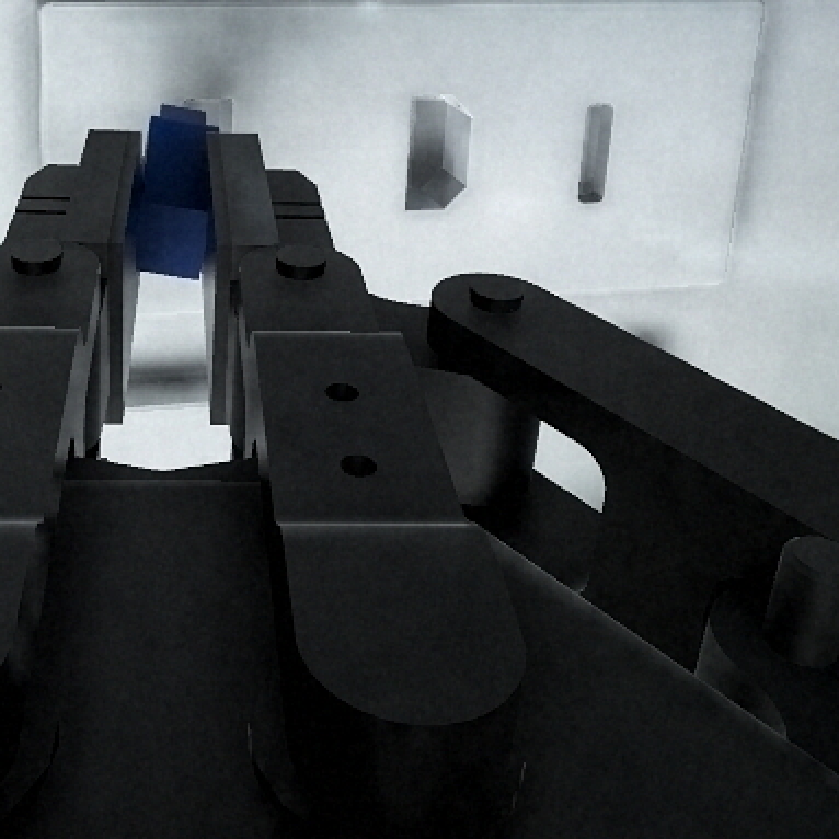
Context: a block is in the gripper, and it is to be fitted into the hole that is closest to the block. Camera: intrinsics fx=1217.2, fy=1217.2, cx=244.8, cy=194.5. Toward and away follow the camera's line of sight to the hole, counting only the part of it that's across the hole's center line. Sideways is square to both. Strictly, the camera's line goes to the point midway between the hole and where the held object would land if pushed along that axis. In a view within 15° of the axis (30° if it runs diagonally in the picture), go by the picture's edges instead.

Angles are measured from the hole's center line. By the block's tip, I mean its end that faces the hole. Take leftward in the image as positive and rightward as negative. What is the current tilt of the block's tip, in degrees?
-11°
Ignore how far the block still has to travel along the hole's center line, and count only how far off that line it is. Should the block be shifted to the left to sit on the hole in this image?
No
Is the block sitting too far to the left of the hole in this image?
Yes
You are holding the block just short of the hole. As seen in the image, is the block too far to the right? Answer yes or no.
No
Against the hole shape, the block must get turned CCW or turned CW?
CCW
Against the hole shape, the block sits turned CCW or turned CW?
CW
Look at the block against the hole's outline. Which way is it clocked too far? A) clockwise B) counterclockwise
A
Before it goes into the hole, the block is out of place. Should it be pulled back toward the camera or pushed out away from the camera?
Pushed out
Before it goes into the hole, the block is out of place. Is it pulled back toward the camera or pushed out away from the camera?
Pulled back
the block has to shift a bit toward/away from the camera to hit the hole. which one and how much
away, 5.1 mm
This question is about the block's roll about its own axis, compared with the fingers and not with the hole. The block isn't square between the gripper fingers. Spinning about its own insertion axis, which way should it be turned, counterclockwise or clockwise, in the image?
counterclockwise
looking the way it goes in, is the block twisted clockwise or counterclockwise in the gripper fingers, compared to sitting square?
clockwise
